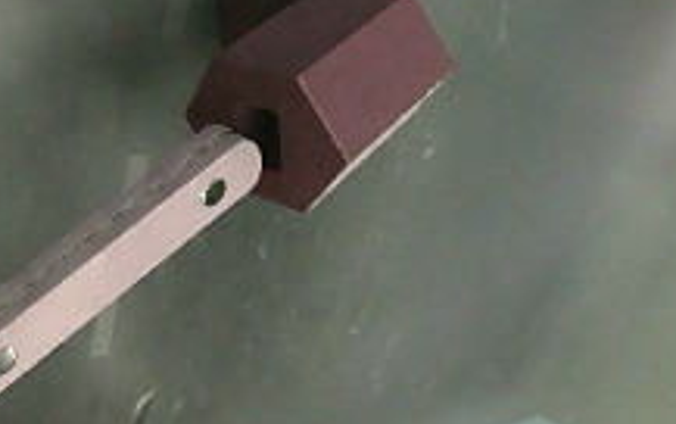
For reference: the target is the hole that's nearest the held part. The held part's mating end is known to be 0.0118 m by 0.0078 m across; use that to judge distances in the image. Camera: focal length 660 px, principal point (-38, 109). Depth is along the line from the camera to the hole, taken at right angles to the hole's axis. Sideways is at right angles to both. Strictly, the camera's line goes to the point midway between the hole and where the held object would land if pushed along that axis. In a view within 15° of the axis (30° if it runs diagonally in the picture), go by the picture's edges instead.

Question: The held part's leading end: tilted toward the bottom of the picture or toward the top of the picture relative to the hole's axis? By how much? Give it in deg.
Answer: 0°

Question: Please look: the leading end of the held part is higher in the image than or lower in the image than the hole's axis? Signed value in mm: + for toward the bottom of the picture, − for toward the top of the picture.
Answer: -0.2

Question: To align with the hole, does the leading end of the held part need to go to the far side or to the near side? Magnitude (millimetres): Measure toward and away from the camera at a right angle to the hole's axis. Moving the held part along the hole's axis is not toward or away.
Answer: Far side, 0.2 mm

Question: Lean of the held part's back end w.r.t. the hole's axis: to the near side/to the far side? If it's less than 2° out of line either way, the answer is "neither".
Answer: Far side

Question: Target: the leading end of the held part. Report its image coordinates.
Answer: (245, 145)

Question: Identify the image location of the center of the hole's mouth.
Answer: (257, 136)

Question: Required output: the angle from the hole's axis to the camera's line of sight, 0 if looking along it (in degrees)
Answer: 47°

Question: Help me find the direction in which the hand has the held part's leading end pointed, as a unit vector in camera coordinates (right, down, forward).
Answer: [0.80, -0.57, 0.17]

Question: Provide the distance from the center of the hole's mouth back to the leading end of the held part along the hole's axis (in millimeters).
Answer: 3.5 mm

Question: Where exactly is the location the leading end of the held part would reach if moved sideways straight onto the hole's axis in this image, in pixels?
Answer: (245, 146)

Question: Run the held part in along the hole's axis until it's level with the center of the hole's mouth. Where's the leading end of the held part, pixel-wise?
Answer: (256, 135)
